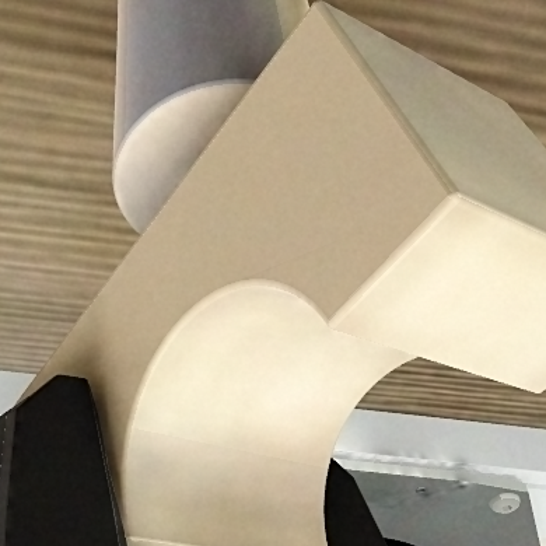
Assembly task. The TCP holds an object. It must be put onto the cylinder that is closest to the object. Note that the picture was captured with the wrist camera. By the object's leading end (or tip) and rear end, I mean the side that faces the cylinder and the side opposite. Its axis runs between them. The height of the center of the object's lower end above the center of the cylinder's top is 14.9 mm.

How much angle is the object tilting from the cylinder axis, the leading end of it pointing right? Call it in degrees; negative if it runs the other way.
-13
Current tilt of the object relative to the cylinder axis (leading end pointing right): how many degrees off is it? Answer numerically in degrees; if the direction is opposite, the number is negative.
-13
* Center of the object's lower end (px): (240, 266)
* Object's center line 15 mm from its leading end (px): (283, 361)
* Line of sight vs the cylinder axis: 39°
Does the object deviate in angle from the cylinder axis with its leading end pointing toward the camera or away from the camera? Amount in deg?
3° toward
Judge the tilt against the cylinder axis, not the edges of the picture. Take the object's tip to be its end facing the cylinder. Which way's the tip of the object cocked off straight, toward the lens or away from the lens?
Toward
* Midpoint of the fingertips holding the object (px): (136, 430)
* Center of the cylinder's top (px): (229, 183)
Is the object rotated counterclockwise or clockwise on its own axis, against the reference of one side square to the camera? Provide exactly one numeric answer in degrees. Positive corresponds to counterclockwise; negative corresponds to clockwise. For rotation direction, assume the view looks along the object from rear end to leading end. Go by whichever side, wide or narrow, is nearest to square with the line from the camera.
36
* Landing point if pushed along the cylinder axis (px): (231, 186)
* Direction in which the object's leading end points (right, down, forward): [-0.22, -0.70, 0.68]
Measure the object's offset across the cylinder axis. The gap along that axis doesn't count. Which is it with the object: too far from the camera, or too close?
Too far from the camera, 0.6 mm.
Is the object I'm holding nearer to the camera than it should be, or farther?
It's farther than it should be.
